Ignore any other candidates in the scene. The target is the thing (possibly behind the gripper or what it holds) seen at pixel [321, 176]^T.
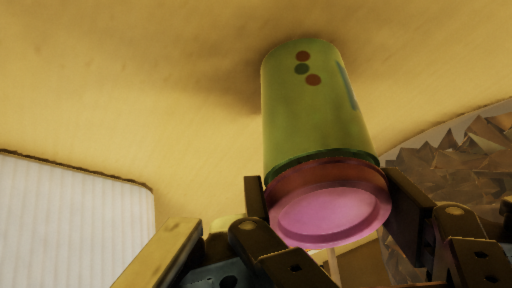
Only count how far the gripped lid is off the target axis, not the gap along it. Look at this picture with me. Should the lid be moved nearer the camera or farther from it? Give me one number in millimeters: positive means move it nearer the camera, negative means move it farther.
+3.1 mm
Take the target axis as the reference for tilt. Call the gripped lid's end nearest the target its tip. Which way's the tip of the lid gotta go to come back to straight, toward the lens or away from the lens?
Toward
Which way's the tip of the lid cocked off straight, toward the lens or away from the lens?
Away
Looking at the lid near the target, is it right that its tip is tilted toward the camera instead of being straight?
No
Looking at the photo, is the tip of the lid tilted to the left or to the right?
To the left.
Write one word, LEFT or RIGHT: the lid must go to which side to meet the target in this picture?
RIGHT
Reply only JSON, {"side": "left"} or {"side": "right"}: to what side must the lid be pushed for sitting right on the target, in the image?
{"side": "right"}
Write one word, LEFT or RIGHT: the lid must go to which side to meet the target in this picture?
RIGHT
